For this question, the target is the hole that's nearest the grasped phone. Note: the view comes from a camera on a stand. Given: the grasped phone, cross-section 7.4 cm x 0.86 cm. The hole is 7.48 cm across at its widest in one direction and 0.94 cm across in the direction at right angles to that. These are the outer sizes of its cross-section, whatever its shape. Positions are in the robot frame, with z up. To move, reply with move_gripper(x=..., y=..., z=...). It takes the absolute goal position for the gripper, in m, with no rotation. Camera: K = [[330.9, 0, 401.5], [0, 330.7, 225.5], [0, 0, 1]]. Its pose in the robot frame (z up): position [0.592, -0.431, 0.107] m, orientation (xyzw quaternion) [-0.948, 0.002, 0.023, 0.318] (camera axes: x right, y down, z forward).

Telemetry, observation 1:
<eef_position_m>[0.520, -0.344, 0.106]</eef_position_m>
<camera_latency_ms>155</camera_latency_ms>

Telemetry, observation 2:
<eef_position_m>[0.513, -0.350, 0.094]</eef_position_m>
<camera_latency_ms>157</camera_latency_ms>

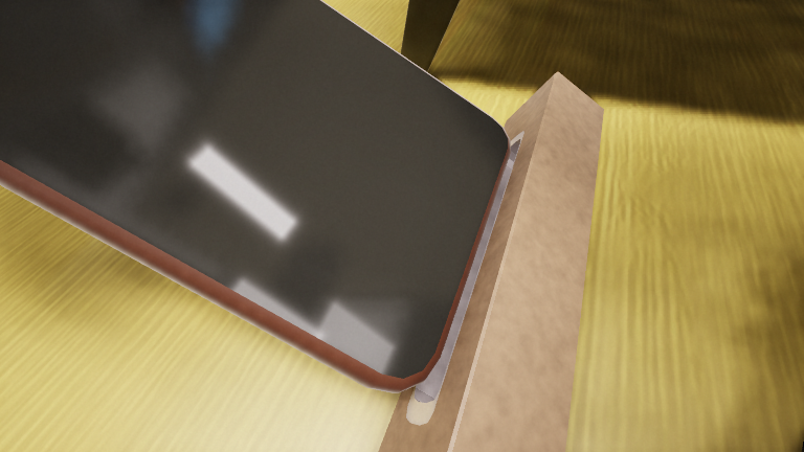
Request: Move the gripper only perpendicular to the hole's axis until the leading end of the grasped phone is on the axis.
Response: move_gripper(x=0.512, y=-0.346, z=0.091)
